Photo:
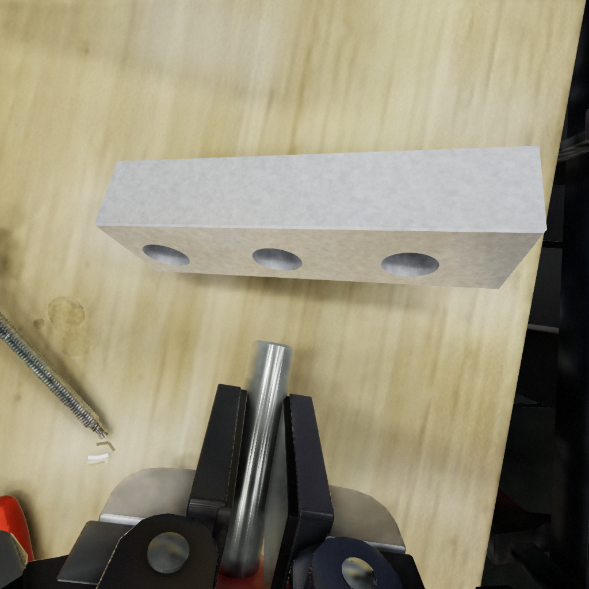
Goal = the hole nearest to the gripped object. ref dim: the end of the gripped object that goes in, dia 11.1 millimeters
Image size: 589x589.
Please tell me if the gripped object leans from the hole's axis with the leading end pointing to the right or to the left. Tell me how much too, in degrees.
0°
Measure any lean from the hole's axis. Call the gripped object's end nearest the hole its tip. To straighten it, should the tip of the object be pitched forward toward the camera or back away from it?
The tip should be pitched back away from the camera.
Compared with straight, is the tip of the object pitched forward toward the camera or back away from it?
The tip is pitched forward toward the camera.
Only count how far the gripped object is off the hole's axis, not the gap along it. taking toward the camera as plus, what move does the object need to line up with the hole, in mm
-4 mm
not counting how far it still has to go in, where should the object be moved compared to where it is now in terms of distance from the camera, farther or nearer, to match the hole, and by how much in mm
farther, 4 mm
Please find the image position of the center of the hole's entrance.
[277, 260]
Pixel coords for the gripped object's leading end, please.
[273, 344]
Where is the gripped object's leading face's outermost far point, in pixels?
[272, 345]
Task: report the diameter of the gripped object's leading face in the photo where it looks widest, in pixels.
44 px
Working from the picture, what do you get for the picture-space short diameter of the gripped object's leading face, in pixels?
4 px
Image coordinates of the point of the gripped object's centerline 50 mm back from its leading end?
[233, 569]
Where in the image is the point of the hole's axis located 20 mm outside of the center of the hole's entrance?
[265, 328]
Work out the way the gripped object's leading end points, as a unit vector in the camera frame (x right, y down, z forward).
[0.16, -0.96, 0.22]
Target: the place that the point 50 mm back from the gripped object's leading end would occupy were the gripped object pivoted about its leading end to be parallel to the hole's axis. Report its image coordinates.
[232, 581]
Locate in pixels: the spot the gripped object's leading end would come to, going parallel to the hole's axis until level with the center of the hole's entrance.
[288, 256]
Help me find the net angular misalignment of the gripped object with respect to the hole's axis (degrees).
6°
